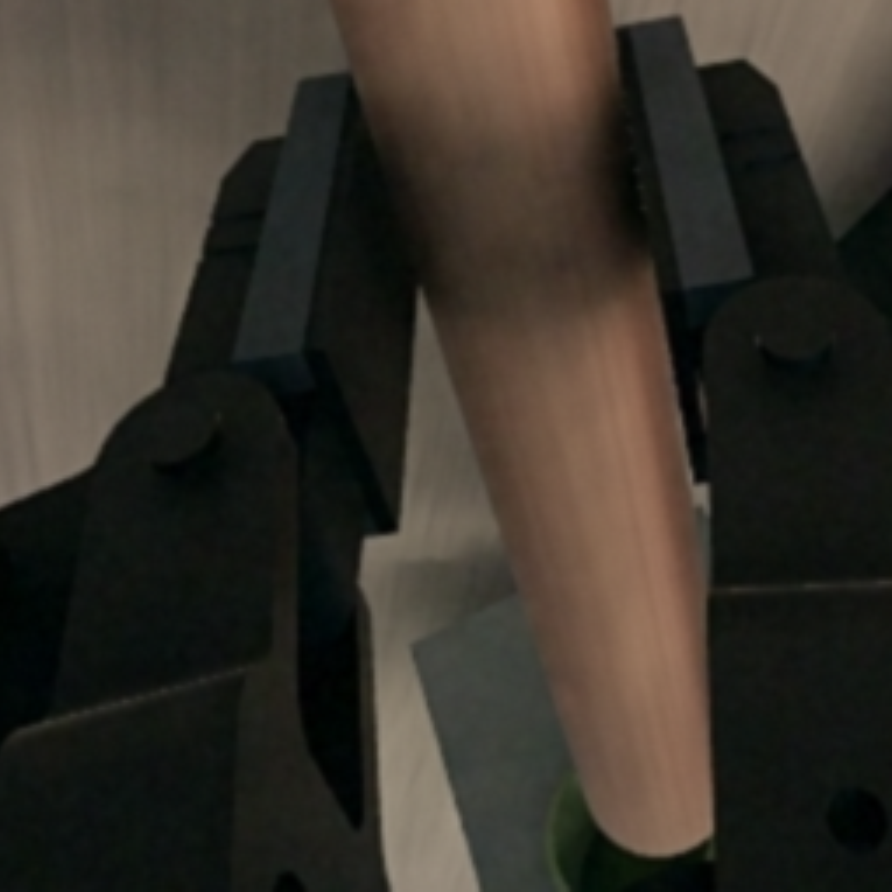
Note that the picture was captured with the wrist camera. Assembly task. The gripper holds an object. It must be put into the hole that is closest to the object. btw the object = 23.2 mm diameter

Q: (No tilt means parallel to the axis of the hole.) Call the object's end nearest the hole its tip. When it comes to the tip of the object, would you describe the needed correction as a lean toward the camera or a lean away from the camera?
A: Away
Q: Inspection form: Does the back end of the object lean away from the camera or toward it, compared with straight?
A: The back end leans 3° away from the camera.
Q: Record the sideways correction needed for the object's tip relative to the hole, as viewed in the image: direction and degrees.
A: Right, 2°
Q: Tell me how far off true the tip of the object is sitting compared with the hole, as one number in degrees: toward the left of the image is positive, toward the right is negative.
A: 2°
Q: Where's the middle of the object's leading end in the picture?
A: [660, 774]
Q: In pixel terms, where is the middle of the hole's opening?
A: [631, 828]
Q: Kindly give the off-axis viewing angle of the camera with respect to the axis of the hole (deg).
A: 20°
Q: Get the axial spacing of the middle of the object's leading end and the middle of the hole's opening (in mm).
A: 17.9 mm
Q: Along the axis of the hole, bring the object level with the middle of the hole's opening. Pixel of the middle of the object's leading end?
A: [675, 819]
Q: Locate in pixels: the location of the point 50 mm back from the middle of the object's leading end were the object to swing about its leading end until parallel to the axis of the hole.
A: [607, 613]
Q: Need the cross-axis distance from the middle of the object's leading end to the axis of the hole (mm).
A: 7.2 mm
